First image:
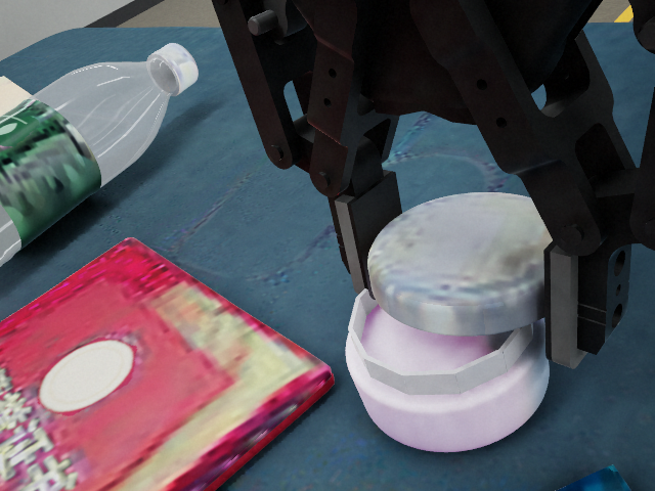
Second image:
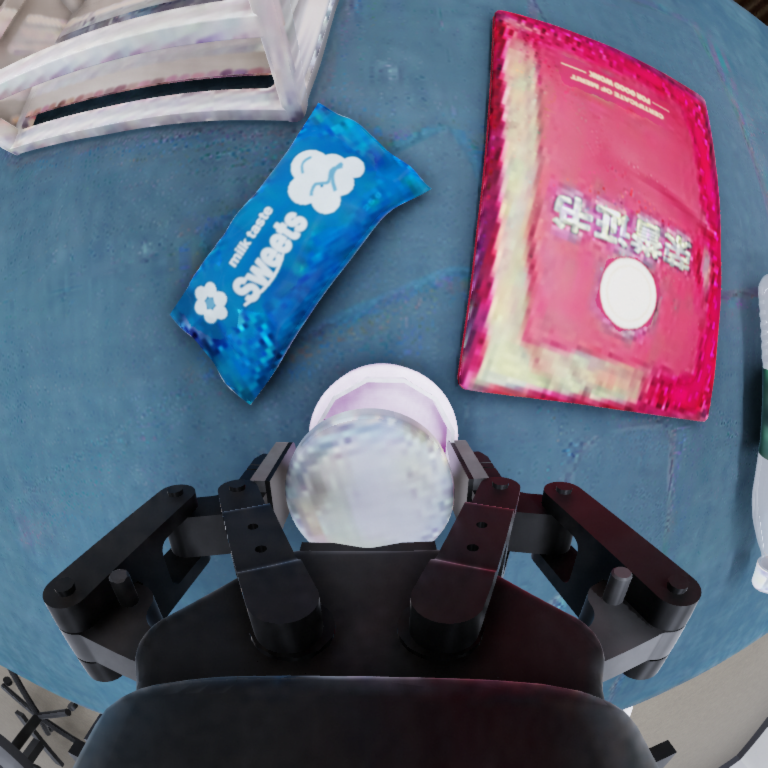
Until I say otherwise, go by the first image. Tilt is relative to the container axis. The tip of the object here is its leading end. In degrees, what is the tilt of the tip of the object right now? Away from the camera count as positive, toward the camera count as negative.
-4°

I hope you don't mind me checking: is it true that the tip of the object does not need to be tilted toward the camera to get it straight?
Yes

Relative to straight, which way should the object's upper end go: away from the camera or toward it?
Its upper end should go toward the camera.

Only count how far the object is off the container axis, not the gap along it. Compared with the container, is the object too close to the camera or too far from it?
Too far

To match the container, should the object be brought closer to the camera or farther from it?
Closer

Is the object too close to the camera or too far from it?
Too far

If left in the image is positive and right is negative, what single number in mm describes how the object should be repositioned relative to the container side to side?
+12.5 mm

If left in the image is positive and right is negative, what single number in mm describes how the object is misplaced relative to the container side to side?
-12.5 mm

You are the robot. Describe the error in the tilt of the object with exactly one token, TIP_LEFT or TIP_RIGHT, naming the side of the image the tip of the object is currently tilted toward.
TIP_LEFT
